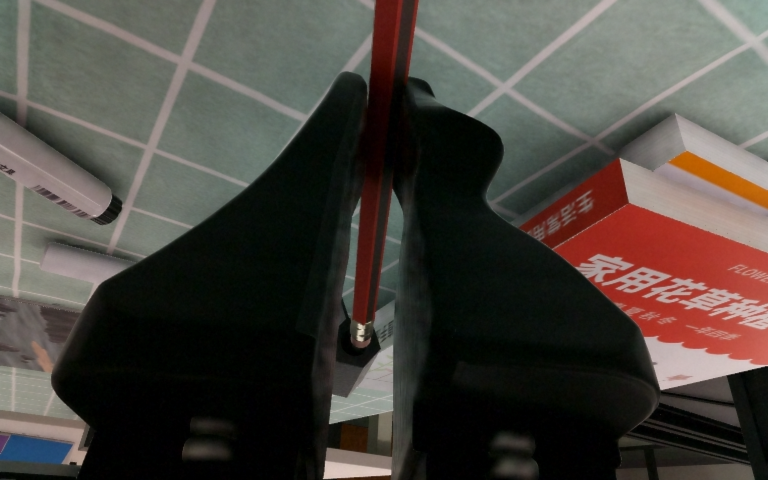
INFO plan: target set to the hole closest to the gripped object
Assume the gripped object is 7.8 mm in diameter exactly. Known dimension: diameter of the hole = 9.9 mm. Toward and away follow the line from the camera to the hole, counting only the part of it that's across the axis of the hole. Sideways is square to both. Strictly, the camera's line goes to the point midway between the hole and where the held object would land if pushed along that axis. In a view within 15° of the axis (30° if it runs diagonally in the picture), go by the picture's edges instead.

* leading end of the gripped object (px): (360, 340)
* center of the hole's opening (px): (355, 342)
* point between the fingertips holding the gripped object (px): (383, 118)
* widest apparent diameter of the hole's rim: 29 px
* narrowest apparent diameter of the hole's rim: 27 px
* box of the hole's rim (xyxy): [340, 328, 369, 356]
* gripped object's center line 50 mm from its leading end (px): (369, 251)
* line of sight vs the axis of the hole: 19°
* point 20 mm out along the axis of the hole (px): (363, 322)
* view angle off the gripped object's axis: 28°
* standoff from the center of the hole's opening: 0.0024 m
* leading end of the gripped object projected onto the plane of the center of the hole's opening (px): (359, 342)
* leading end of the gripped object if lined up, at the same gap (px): (355, 339)
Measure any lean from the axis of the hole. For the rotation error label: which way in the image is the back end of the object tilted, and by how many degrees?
Left, 8°
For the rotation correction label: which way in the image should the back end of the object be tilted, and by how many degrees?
Right, 8°
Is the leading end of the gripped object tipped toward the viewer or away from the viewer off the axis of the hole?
toward
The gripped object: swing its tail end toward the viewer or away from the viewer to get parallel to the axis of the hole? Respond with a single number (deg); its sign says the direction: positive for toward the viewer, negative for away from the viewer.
8
